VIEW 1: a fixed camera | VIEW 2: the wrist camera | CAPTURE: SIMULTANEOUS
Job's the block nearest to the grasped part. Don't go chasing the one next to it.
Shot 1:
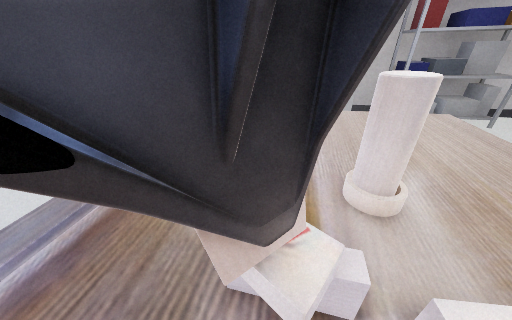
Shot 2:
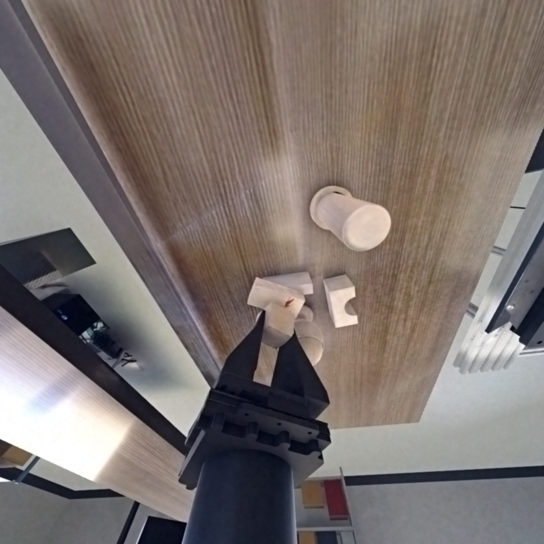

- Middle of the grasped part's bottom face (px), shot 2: [275, 314]
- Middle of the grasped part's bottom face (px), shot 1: [244, 224]
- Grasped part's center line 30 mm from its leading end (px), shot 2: [271, 337]

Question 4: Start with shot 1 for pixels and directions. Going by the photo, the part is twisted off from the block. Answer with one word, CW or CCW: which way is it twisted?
CW
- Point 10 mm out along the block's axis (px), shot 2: [276, 308]
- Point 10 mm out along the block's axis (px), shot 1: [258, 204]
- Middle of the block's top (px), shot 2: [276, 302]
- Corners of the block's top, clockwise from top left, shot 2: [255, 284], [306, 300], [295, 319], [246, 304]

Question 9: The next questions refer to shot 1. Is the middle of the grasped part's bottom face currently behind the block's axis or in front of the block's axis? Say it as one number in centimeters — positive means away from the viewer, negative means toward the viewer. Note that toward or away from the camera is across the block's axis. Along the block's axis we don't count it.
-0.79

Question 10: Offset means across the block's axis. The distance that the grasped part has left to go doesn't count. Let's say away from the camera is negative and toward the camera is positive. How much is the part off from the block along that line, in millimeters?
+7.9 mm
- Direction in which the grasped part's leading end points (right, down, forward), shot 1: [0.18, 0.83, 0.54]
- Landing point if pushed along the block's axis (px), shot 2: [275, 309]
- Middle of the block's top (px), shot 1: [258, 223]
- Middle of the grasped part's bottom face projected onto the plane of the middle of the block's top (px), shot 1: [245, 241]

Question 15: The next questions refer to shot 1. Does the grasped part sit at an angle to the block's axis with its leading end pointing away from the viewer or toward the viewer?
Away

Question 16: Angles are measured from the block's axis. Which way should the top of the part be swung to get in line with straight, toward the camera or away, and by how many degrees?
Away from the camera, 2.7°

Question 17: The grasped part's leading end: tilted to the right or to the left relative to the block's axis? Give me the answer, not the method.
Right

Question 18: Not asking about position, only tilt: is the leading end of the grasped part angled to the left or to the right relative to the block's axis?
Right
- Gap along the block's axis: 0.85 cm
